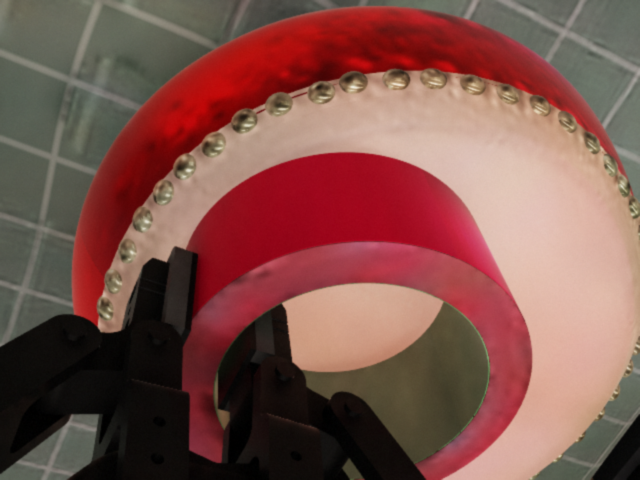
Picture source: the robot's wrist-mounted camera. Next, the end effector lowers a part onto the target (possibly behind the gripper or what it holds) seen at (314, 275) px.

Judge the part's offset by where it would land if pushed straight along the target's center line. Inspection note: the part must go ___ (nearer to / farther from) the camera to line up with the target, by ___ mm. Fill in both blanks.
Nearer to, 1.4 mm
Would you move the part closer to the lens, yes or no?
Yes
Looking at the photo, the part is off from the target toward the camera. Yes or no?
No
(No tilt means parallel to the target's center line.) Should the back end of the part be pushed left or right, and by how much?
Right, 4°
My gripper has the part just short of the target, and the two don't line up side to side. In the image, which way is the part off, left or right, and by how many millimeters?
Right, 6.2 mm
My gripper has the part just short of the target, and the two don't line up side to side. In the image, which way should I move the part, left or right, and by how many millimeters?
Left, 6.2 mm
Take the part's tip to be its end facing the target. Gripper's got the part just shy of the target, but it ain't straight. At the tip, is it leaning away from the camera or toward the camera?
Toward
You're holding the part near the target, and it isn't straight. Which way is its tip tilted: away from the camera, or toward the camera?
toward
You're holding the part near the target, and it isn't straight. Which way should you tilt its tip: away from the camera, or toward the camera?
away
